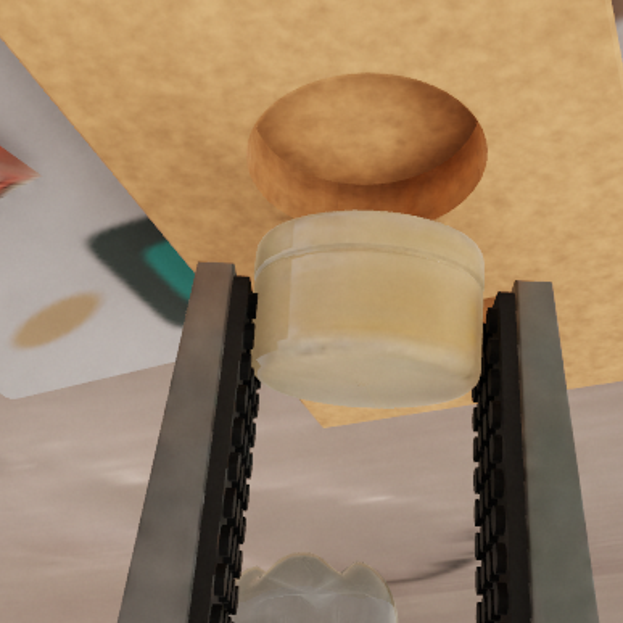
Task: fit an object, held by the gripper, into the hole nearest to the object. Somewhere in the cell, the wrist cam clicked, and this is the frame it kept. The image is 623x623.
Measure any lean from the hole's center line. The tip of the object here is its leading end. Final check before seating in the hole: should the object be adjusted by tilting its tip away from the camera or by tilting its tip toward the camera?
It should be adjusted by tilting its tip 14° away from the camera.
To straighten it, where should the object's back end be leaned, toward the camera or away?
It should be leaned toward the camera.
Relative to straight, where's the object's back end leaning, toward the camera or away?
It's leaning away from the camera.
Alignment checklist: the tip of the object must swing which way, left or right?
left
